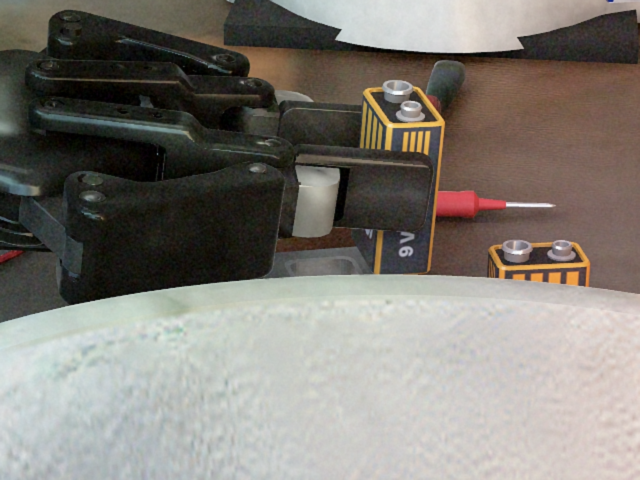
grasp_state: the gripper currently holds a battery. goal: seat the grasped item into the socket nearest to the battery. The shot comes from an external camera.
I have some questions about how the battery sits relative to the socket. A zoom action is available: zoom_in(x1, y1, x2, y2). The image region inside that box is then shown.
zoom_in(220, 50, 550, 380)
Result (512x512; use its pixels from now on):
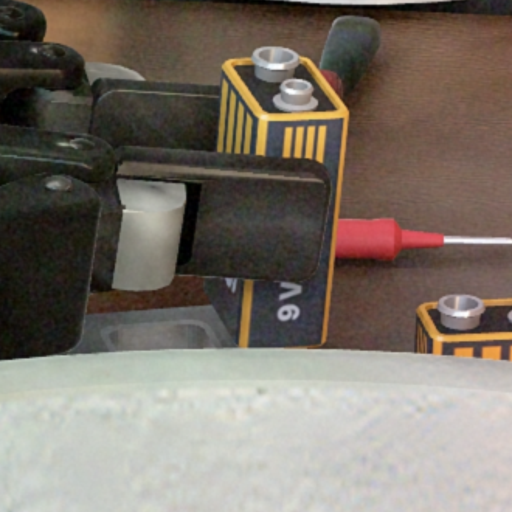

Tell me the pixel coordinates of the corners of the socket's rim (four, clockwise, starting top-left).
(105, 330), (200, 322), (236, 382), (138, 390)

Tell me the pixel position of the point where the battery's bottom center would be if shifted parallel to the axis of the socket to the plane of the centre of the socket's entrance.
(262, 355)

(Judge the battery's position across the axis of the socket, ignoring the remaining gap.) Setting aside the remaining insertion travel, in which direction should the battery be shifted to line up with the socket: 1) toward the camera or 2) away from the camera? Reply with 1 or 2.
1

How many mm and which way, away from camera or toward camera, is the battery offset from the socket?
1.1 mm away from the camera.

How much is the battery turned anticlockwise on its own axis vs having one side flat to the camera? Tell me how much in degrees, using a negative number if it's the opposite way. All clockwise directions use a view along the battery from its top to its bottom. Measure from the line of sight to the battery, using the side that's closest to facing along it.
+19

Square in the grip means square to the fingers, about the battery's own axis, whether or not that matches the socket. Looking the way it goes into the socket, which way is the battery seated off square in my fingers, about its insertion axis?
Counterclockwise

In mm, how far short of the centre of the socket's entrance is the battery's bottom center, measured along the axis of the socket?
7.5 mm

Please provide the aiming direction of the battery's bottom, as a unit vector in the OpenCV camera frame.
[-0.07, 0.89, 0.45]

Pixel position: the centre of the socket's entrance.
(170, 355)

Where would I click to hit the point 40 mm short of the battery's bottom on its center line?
(282, 112)

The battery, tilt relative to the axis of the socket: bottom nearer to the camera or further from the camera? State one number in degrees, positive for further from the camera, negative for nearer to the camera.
+4

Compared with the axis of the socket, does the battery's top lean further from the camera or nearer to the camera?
nearer

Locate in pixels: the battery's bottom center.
(263, 317)
